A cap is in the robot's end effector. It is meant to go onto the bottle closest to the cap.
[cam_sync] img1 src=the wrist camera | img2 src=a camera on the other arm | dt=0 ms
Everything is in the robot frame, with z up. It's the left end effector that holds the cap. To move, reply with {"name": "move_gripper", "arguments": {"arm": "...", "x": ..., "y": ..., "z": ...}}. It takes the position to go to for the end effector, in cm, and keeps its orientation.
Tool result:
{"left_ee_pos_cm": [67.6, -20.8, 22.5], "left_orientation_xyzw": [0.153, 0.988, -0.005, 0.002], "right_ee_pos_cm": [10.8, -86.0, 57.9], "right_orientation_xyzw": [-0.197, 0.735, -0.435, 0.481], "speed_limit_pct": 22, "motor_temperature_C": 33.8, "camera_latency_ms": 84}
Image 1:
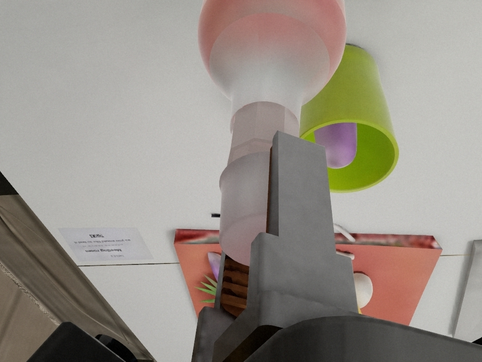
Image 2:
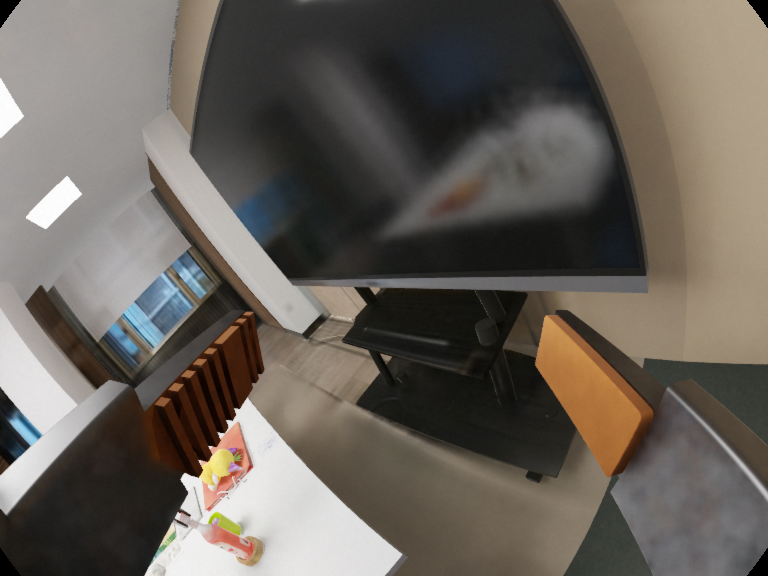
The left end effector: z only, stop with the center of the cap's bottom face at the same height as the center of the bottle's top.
{"name": "move_gripper", "arguments": {"arm": "left", "x": 67.6, "y": -20.8, "z": 21.6}}
